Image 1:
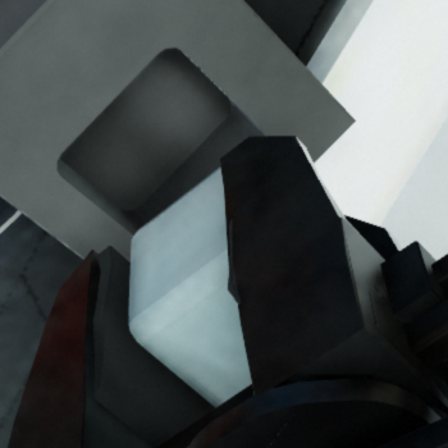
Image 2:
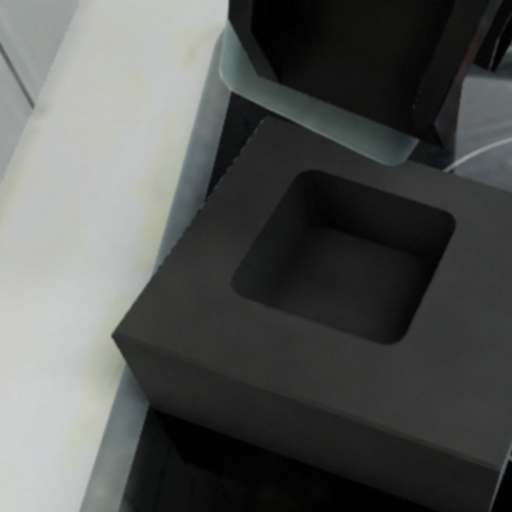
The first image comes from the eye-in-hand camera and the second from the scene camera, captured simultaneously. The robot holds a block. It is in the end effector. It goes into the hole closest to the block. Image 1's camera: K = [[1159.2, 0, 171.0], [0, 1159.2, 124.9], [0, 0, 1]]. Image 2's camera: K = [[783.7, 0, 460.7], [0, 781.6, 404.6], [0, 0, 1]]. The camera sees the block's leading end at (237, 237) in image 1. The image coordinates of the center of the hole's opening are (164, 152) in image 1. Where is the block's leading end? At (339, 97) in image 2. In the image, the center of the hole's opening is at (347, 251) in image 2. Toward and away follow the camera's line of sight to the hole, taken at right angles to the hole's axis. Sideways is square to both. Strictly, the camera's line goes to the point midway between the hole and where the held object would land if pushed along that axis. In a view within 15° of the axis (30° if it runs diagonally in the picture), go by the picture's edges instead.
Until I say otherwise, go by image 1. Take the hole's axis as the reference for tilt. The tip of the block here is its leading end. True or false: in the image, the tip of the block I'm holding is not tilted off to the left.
True
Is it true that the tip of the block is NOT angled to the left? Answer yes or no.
yes
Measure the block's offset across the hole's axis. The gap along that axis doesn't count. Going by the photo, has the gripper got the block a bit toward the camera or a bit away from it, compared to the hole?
A bit toward the camera, 1 mm.
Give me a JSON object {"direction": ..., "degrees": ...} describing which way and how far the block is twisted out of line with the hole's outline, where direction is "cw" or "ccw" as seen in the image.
{"direction": "ccw", "degrees": 2}
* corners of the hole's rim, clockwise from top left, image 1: (171, 40), (271, 138), (157, 255), (48, 166)
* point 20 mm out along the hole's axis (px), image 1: (209, 205)
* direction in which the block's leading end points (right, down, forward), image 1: [-0.01, -0.50, 0.87]
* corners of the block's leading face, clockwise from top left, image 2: (210, 88), (290, 28), (445, 104), (396, 178)
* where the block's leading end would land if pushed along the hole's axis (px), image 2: (351, 253)
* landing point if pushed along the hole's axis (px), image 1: (162, 149)
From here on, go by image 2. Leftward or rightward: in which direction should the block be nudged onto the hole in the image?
Leftward
